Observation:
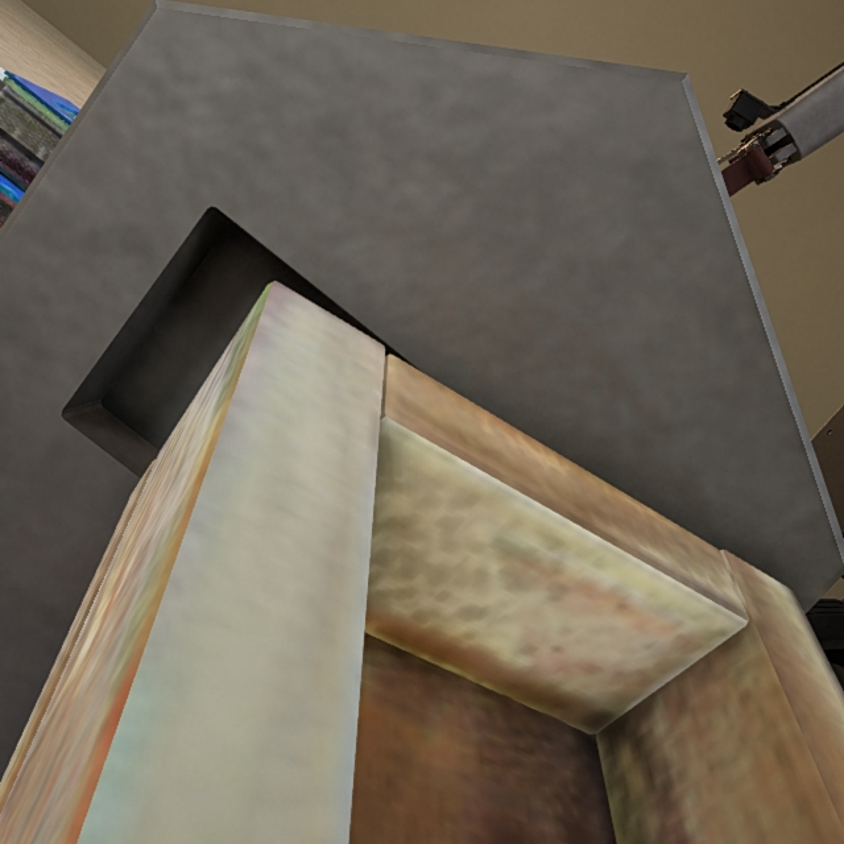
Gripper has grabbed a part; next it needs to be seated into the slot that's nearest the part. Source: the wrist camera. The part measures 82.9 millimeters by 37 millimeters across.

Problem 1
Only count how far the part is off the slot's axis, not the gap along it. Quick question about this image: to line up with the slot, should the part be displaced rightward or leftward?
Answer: It should be displaced leftward.
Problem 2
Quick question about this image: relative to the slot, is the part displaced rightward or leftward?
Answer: It's displaced rightward.
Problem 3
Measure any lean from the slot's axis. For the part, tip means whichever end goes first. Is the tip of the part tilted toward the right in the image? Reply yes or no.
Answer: no
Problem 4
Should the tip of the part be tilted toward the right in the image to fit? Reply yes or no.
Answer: yes
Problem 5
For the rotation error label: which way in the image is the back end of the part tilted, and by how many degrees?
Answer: Right, 2.9°
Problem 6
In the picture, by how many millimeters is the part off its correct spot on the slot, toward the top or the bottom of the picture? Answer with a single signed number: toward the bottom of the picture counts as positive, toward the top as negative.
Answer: +3.0 mm
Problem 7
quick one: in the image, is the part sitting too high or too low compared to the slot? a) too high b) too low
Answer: b
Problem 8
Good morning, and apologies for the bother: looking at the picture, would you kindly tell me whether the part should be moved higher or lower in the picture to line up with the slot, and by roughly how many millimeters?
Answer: Higher, by 3.0 mm
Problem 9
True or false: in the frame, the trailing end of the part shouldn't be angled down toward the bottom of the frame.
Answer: True
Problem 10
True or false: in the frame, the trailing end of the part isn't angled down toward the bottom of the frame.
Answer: False
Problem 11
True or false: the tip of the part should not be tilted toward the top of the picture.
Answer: True
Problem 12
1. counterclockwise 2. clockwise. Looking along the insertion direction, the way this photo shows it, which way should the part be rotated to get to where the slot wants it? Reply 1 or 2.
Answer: 2
